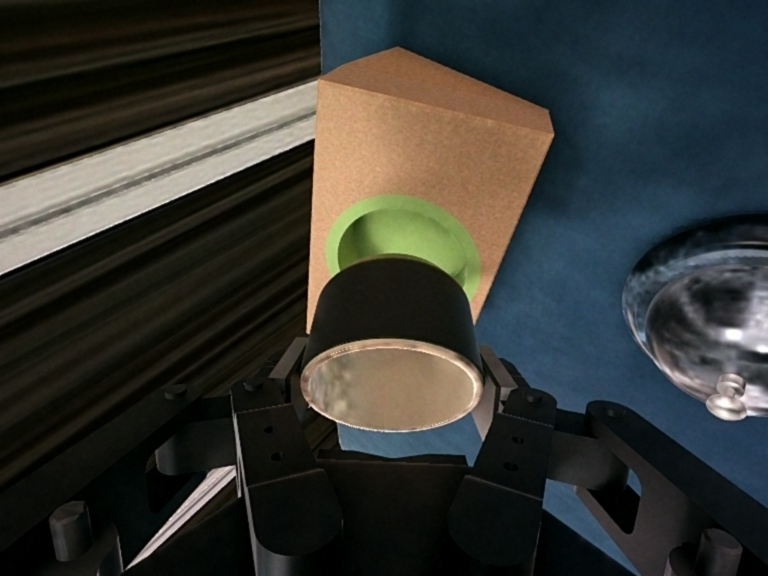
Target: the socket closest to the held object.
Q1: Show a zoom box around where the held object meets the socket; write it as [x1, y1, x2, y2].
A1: [230, 160, 570, 500]
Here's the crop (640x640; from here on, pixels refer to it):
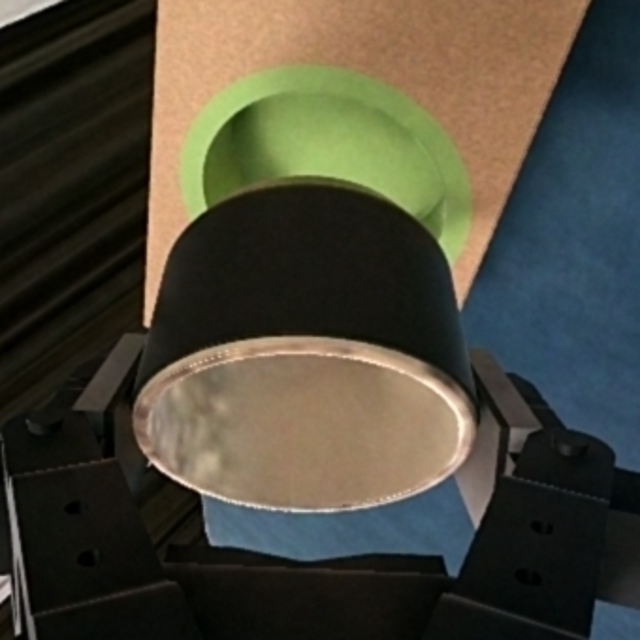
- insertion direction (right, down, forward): [0.24, -0.60, 0.77]
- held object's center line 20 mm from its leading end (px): (305, 337)
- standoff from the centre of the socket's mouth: 32 mm
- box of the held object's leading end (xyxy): [190, 171, 426, 327]
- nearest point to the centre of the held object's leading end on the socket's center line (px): (288, 287)
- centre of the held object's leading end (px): (307, 258)
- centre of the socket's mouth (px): (320, 203)
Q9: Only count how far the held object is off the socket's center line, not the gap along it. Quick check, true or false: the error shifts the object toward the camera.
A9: True
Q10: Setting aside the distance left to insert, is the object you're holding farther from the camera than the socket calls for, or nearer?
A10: Nearer
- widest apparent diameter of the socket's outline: 249 px
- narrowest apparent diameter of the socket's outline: 199 px
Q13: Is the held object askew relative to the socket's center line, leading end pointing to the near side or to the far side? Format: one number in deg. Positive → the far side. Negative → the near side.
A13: -6.5
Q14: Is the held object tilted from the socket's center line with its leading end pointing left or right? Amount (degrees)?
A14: 13.8° left
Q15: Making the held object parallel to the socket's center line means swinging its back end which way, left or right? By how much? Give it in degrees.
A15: 13.8° left
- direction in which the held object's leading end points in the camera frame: [0.03, -0.74, 0.67]
